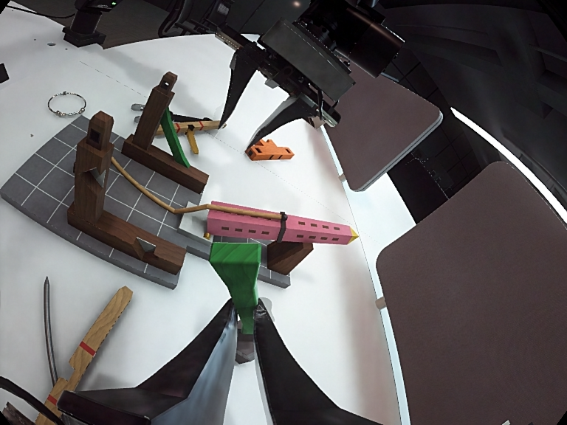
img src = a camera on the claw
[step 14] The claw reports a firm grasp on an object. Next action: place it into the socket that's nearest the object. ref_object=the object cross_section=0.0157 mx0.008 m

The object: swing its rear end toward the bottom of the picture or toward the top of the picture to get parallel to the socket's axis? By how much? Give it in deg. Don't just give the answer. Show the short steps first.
Leading end at (254, 328)
50 mm back along its center line: (245, 297)
If it were straight, that would be at (246, 296)
The difference has a component of 1.2 px toward the bottom of the picture
At about 2.14 px/mm, that's 1.2 / 2.14 = 0.6 mm
Its rear end leans asin(0.6 / 50) = 1° that way, so its leading end points toward the top of the picture
Answer: 1° up
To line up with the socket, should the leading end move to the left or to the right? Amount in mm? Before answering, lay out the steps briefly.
Leading end at (254, 328), socket at (247, 335)
Gap along the axis ≈ 33.0 mm
Pushed straight in, it lands at (257, 340)
Its miss has a component of 10.4 px to the right
Scale that way ≈ 1.36 px/mm
Offset = 10.4 / 1.36 = 7.6 mm
Answer: 7.6 mm left
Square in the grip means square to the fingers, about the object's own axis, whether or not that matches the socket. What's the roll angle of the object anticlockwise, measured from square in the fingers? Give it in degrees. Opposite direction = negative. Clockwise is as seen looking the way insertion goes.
-1
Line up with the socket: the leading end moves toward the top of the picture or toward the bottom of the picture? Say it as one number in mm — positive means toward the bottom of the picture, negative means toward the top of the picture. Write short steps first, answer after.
Leading end at (254, 328), socket at (247, 335)
Gap along the axis ≈ 33.0 mm
Pushed straight in, it lands at (257, 340)
Its miss has a component of 4.5 px toward the bottom of the picture
Scale that way ≈ 1.27 px/mm
Offset = 4.5 / 1.27 = 3.5 mm
Answer: -3.5
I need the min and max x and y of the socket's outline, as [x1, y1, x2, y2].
[235, 328, 259, 341]
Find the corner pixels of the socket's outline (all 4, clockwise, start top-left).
(235, 328), (259, 329), (259, 341), (235, 341)
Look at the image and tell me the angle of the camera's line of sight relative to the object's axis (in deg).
16
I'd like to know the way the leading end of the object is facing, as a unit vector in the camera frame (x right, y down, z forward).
[-0.03, 0.68, 0.73]
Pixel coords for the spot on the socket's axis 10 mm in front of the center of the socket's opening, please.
(246, 331)
